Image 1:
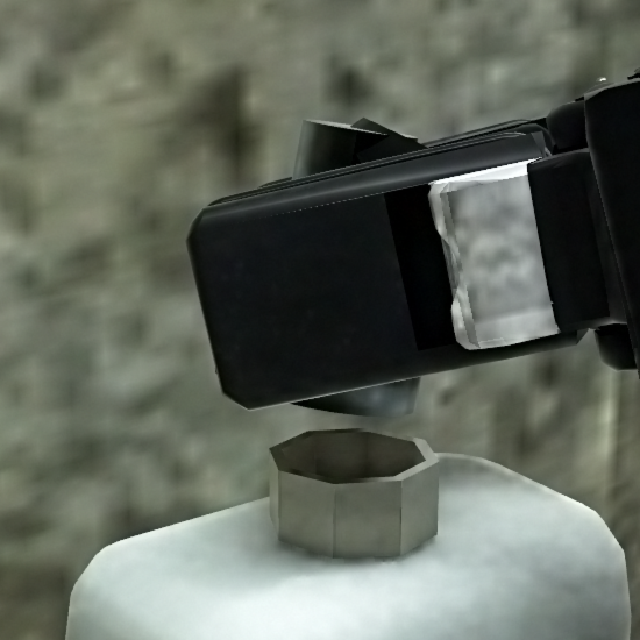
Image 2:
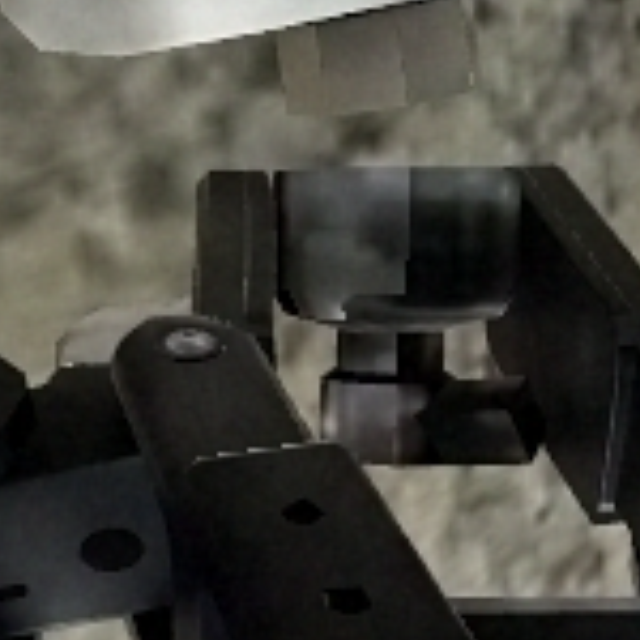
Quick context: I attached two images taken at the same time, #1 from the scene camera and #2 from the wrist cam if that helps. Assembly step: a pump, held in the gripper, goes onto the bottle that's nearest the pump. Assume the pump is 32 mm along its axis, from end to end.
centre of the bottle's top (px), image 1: [352, 454]
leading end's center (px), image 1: [312, 392]
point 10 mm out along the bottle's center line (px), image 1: [353, 372]
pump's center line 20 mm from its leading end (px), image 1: [342, 219]
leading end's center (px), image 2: [395, 165]
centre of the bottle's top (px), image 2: [385, 98]
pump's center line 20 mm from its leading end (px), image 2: [389, 357]
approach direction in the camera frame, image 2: [-0.16, -0.96, -0.22]
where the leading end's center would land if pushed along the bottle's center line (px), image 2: [385, 93]
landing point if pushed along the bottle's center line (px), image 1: [312, 454]

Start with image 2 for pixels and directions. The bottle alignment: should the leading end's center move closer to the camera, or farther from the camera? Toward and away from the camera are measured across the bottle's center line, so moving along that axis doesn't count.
closer

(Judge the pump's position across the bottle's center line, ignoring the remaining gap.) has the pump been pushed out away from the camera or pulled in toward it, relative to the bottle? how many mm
pushed out away from the camera, 5 mm

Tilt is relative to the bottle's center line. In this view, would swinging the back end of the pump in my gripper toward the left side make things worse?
Yes

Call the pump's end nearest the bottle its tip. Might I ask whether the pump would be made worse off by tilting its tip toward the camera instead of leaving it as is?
No
